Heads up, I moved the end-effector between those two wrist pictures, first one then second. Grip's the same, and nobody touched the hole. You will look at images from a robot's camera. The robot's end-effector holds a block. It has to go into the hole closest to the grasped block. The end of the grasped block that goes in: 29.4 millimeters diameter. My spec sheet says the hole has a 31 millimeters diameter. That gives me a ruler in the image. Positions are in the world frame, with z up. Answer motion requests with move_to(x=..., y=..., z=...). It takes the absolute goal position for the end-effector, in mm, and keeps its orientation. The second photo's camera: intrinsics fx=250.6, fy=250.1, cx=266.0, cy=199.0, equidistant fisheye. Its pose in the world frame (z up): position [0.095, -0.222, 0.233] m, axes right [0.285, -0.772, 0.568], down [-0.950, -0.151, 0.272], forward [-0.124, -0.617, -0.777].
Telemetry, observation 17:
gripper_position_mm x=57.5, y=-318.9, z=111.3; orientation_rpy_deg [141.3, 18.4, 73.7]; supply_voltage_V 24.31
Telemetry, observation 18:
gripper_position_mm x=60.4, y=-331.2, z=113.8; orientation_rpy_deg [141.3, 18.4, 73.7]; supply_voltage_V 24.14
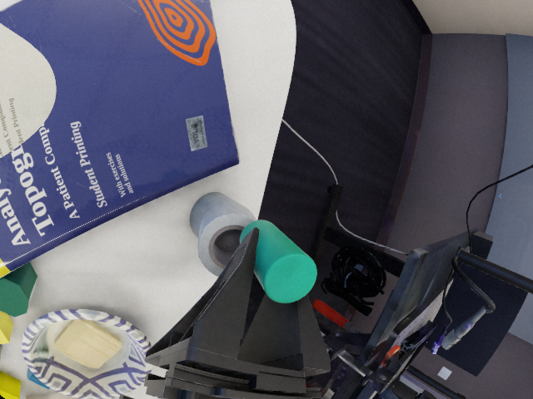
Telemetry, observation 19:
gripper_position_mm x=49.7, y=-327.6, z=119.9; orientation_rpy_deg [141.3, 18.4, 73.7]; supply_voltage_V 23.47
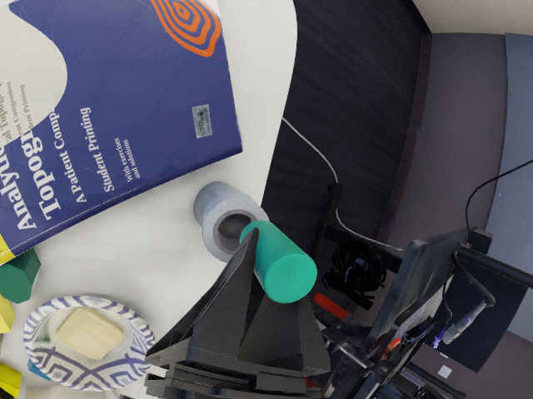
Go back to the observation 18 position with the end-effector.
move_to(x=60.4, y=-331.2, z=113.8)
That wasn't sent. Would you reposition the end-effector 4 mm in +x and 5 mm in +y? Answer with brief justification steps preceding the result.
Now at x=49.7, y=-327.6, z=119.9
Move by x=4.0, y=5.0, z=0.0
x: 49.7 + 4.0 = 53.7
y: -327.6 + 5.0 = -322.6
z: 119.9 + 0.0 = 119.9
Answer: move_to(x=53.7, y=-322.6, z=119.9)
